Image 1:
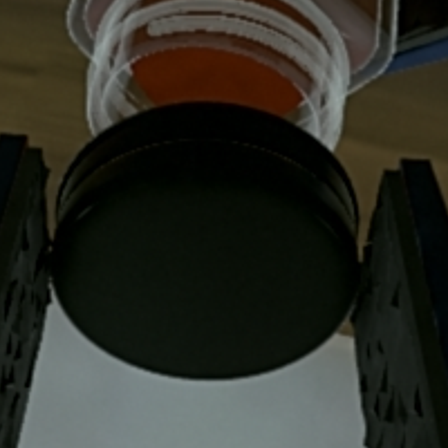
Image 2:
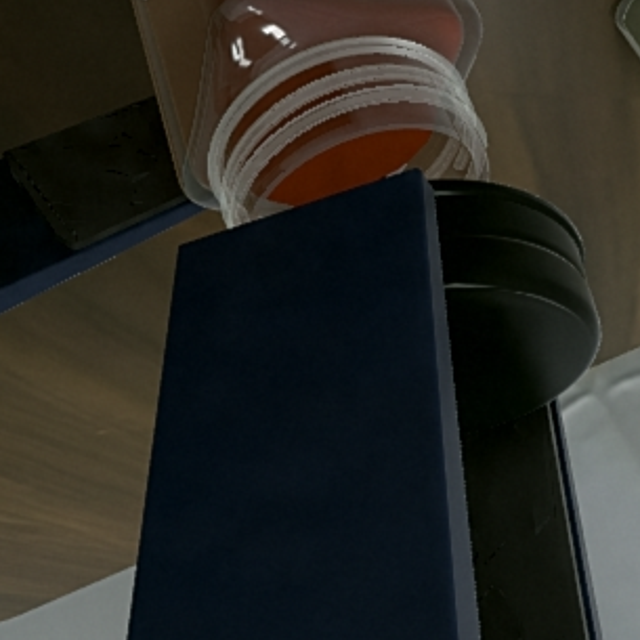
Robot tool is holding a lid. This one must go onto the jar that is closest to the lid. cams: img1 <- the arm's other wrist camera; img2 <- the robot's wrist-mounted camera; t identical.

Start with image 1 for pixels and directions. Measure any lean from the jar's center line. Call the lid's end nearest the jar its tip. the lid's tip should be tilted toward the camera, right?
yes
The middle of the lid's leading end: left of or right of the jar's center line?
right
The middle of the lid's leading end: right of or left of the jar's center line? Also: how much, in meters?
0.0023 m right
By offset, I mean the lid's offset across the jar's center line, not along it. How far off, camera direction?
2.3 mm too far from the camera.
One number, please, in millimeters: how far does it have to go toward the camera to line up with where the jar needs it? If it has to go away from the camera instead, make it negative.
+2.3 mm
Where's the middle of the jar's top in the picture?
(206, 132)
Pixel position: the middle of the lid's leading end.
(205, 222)
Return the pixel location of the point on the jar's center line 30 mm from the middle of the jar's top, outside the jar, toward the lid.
(171, 305)
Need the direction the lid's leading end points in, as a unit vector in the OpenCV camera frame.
[0.08, -0.68, 0.72]
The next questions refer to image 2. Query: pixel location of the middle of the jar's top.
(369, 216)
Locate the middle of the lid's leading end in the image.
(415, 287)
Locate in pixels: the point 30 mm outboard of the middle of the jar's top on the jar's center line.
(447, 411)
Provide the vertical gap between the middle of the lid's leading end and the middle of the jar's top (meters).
0.0143
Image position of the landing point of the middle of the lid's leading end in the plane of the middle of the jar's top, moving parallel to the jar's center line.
(379, 201)
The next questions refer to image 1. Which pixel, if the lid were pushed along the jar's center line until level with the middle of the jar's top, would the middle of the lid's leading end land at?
(220, 145)
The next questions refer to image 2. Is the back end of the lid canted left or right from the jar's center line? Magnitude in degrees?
11 deg left
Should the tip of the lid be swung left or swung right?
It should be swung left.
